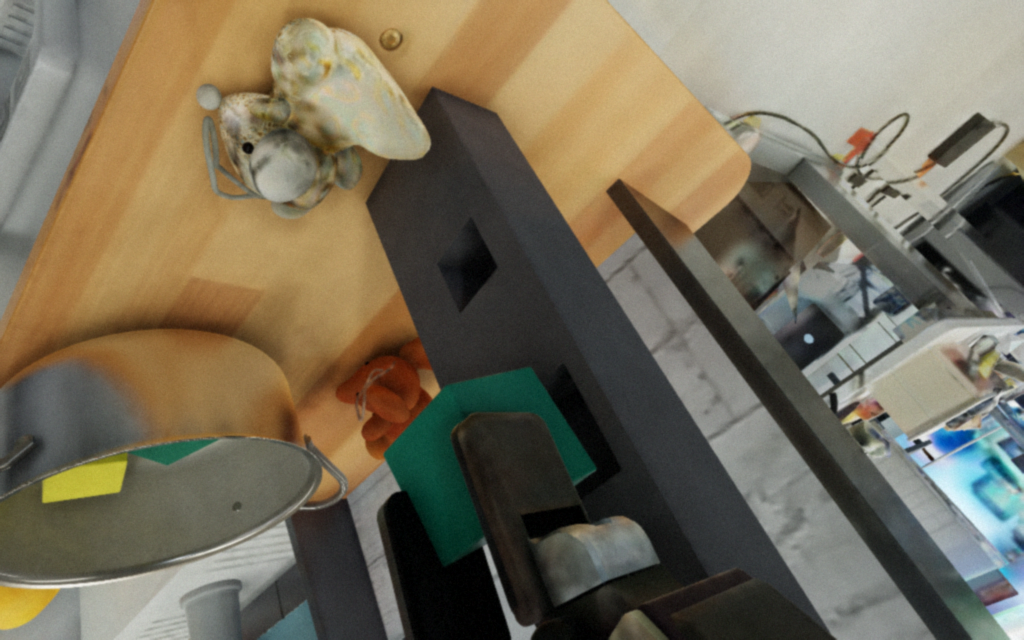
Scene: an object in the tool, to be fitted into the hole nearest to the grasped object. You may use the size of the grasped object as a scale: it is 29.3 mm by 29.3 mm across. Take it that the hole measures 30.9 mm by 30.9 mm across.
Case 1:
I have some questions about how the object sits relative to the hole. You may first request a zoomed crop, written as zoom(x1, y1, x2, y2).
zoom(350, 290, 700, 640)
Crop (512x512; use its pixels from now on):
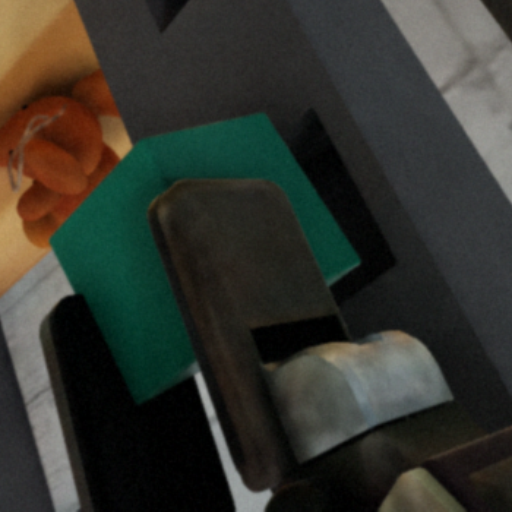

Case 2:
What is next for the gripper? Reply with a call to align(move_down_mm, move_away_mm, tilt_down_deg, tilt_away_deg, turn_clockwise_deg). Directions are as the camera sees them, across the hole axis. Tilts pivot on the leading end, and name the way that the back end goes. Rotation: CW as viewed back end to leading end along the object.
align(0.6, -0.7, -9, 5, -1)

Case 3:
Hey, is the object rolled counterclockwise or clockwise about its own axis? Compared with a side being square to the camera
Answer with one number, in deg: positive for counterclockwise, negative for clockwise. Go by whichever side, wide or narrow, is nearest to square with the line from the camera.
14
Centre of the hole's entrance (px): x=298, y=226
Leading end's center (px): x=259, y=228
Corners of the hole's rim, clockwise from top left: x=217, y=197, x=312, y=106, x=397, y=262, x=283, y=346
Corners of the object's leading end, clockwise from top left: x=172, y=200, x=265, y=110, x=363, y=261, x=254, y=342
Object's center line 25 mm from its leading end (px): x=156, y=268
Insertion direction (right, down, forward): [0.73, 0.06, 0.68]
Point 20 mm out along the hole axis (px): x=214, y=237
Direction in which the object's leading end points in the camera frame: [0.63, -0.07, 0.77]

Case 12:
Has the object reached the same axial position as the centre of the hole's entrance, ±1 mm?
No
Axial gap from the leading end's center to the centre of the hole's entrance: 9.0 mm
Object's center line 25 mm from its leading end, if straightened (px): x=142, y=242
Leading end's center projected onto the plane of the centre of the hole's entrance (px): x=294, y=223
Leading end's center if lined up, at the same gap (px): x=262, y=231
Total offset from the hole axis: 0.9 mm
